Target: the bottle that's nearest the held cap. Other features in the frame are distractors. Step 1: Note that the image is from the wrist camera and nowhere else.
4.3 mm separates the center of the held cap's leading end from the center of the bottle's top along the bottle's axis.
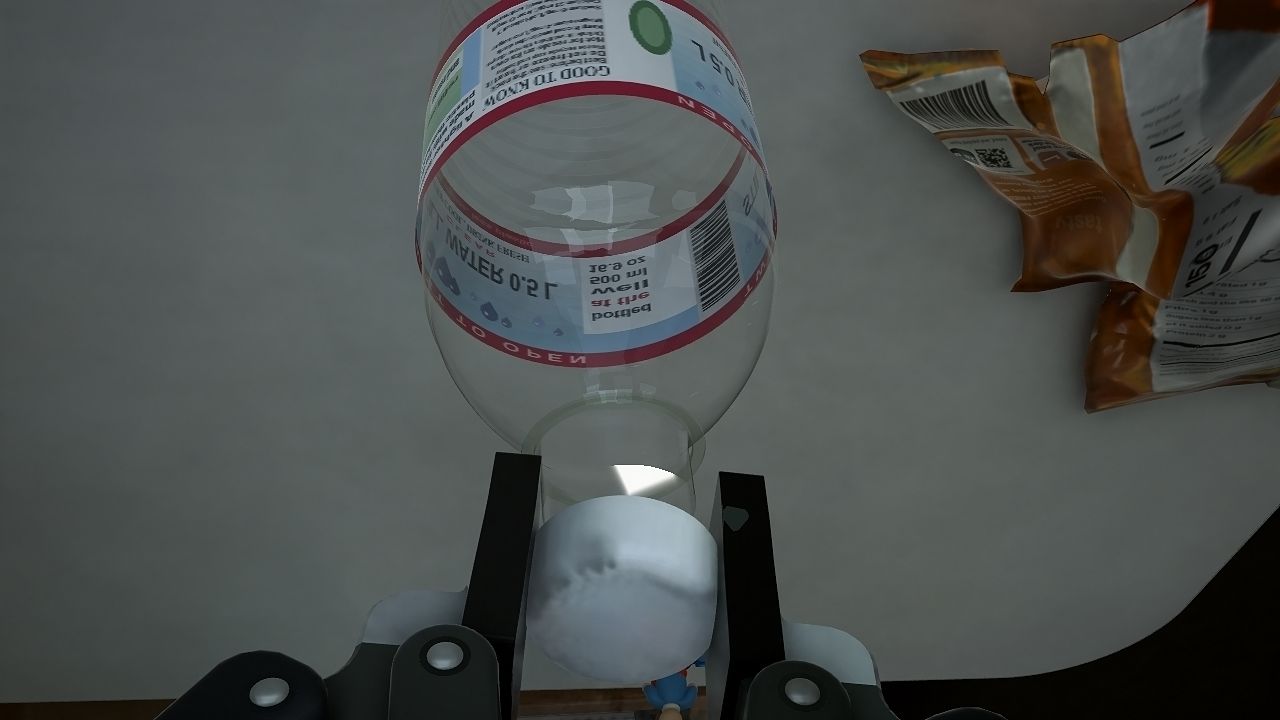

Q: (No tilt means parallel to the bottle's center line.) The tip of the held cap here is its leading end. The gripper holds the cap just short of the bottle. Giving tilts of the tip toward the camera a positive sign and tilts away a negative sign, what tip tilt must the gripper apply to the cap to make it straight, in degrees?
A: +11.6°
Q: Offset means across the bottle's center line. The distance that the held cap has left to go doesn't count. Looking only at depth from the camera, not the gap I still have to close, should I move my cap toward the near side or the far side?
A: Toward the near side.
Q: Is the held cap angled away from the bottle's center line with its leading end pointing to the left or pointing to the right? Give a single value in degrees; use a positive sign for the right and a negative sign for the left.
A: 5.7
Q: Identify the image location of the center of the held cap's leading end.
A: [624, 563]
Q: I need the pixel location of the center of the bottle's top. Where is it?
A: [619, 511]
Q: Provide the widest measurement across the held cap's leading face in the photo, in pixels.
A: 193
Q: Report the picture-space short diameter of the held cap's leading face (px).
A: 134
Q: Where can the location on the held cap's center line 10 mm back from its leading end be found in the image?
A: [622, 616]
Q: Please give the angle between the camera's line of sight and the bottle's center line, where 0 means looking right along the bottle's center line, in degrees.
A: 55.4
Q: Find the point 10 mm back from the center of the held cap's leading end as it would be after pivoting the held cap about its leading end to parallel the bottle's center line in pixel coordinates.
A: [630, 624]
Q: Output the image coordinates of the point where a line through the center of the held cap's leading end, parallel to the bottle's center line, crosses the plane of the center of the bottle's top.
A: [621, 539]
